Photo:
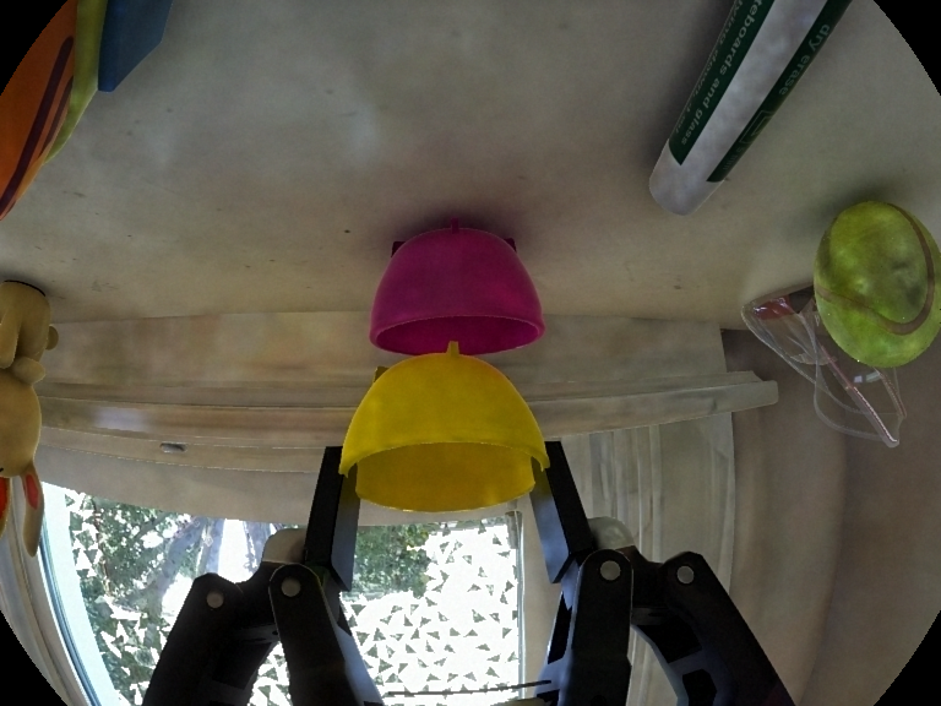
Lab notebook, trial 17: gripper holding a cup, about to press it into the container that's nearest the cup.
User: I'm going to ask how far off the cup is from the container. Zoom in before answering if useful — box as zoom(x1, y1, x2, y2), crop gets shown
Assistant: zoom(280, 260, 590, 570)
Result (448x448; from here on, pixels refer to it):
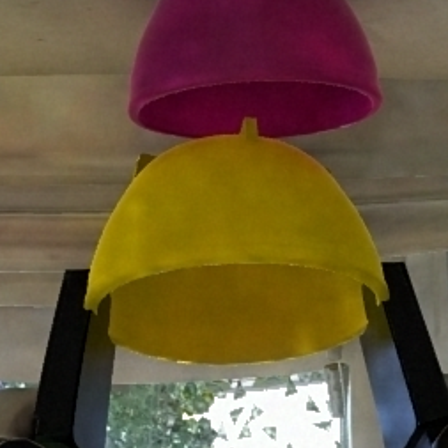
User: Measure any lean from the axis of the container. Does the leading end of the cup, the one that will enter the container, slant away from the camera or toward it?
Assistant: away
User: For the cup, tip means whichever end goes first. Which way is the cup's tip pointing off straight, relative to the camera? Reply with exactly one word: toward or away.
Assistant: away
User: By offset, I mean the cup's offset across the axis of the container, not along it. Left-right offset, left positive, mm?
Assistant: 6.1 mm
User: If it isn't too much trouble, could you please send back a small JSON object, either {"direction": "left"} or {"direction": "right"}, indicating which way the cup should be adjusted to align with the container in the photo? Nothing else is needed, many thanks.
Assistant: {"direction": "right"}
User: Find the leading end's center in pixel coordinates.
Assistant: (231, 181)
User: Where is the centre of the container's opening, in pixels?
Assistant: (255, 116)
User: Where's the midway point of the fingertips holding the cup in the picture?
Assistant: (235, 282)
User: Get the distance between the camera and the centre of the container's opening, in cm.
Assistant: 12.4 cm
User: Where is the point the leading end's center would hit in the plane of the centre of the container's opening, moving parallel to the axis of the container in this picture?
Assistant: (229, 117)
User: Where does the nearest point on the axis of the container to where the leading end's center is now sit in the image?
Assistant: (258, 180)
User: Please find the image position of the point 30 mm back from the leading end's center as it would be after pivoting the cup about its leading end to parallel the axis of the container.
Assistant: (238, 313)
